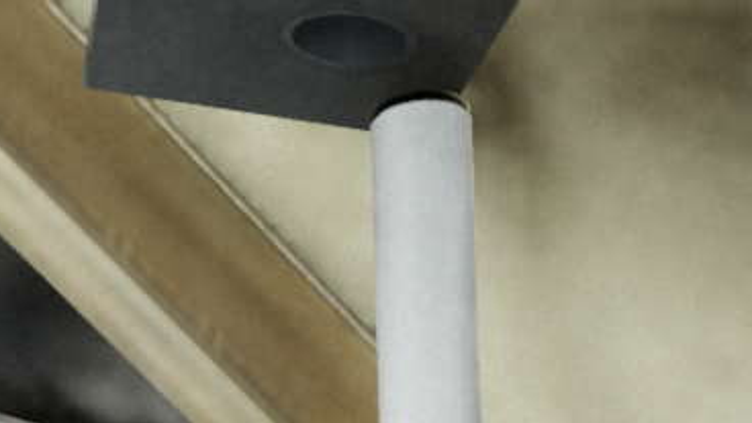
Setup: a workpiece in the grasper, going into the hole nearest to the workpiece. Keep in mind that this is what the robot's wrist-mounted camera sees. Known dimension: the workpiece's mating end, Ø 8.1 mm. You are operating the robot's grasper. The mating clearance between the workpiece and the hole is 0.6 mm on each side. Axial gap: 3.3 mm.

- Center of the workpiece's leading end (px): [420, 107]
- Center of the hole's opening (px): [349, 40]
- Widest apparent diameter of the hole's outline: 116 px
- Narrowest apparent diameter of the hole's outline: 49 px
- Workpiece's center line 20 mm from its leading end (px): [427, 343]
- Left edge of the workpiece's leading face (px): [369, 110]
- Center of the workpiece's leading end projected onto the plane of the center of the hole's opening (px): [425, 68]
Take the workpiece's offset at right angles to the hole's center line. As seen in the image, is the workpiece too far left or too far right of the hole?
Too far right
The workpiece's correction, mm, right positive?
-6.4 mm
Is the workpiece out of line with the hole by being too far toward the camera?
No
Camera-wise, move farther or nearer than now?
Nearer
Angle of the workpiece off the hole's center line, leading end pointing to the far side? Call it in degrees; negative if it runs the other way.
1
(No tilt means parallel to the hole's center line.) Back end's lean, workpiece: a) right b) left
a
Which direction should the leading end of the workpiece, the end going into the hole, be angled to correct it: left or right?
right
